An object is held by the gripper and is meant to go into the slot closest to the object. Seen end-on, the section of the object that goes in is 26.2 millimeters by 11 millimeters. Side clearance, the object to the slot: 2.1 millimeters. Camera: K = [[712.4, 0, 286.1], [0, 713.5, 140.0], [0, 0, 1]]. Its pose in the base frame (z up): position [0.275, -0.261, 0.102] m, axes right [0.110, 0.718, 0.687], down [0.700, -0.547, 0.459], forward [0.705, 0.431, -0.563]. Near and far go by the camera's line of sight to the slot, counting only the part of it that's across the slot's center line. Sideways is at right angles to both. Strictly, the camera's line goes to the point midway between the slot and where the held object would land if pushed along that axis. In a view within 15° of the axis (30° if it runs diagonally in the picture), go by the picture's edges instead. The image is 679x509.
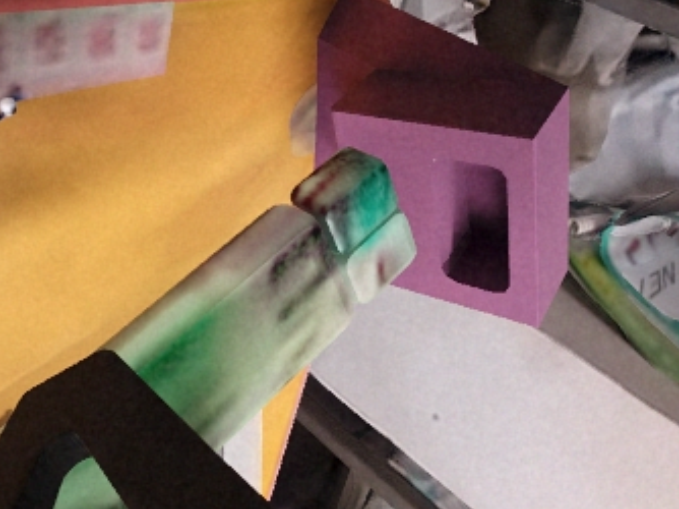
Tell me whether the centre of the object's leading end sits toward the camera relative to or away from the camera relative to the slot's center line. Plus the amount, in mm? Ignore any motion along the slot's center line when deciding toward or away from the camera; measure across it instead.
toward, 3.1 mm
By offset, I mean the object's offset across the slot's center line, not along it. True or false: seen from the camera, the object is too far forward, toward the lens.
True
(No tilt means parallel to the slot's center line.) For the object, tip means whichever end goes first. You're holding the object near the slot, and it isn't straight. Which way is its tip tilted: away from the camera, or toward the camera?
toward
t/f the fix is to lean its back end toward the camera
true
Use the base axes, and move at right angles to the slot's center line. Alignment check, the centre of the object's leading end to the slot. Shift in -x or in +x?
+x
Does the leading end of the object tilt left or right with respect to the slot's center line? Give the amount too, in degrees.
right, 8 deg
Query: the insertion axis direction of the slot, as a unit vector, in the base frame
[0.20, 0.96, -0.21]
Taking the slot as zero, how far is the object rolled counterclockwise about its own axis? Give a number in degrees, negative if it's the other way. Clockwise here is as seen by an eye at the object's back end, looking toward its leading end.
2
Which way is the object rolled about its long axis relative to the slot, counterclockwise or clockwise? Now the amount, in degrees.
counterclockwise, 2 deg
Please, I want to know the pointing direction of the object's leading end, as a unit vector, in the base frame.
[-0.05, 1.00, 0.02]
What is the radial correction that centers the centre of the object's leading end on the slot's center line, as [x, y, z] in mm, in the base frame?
[8.2, 1.2, 13.4]
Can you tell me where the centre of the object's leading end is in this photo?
(389, 198)
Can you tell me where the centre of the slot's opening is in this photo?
(471, 228)
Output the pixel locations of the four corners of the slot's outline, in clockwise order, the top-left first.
(428, 155), (506, 168), (511, 297), (441, 278)
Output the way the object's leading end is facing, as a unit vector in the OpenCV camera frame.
[0.73, -0.57, 0.38]
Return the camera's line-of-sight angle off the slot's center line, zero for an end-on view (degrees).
43 deg
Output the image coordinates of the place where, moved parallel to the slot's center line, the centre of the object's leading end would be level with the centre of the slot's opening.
(413, 170)
